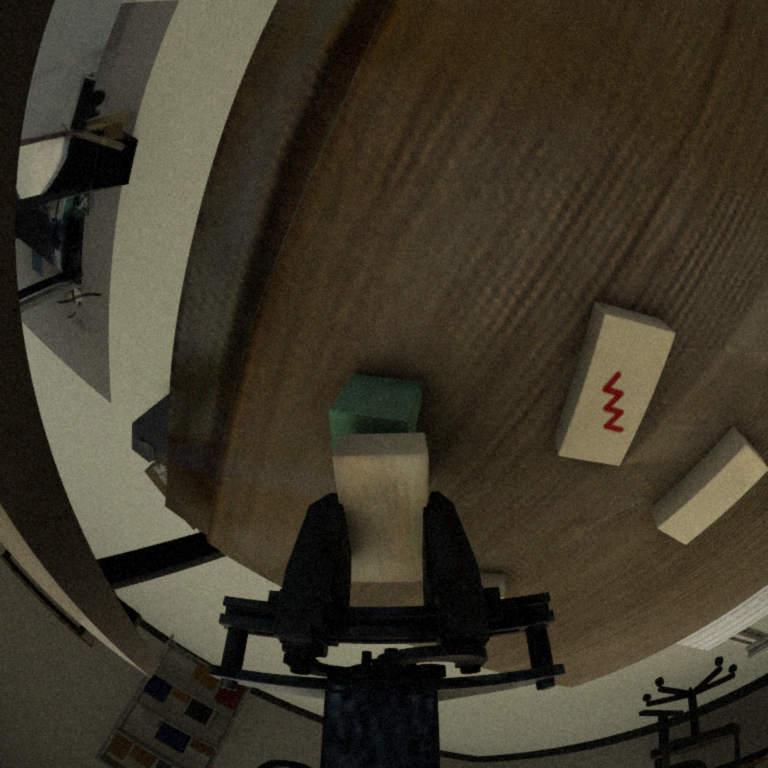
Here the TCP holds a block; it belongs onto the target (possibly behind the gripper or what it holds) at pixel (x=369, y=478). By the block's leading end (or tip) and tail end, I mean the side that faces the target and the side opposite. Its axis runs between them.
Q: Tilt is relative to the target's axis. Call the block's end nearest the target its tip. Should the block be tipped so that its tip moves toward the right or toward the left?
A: Its tip should move toward the right.
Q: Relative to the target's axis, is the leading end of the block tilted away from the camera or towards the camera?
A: away
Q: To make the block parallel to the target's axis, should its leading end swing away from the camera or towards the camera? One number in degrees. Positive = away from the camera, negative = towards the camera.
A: -12
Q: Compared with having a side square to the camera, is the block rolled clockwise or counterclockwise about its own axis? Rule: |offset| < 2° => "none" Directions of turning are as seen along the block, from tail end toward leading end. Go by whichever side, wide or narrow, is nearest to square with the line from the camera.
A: counterclockwise
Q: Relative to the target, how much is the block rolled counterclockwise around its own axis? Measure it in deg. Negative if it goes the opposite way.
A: +4
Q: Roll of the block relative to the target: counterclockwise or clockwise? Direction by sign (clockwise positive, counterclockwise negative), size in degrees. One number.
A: -4
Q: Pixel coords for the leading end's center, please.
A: (386, 502)
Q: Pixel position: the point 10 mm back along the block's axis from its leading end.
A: (385, 519)
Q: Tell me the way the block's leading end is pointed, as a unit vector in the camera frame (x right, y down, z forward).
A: [0.02, -0.35, 0.94]
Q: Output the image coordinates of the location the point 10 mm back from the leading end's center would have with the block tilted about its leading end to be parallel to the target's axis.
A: (379, 521)
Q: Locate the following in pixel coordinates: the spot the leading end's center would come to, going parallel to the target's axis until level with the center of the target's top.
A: (393, 483)
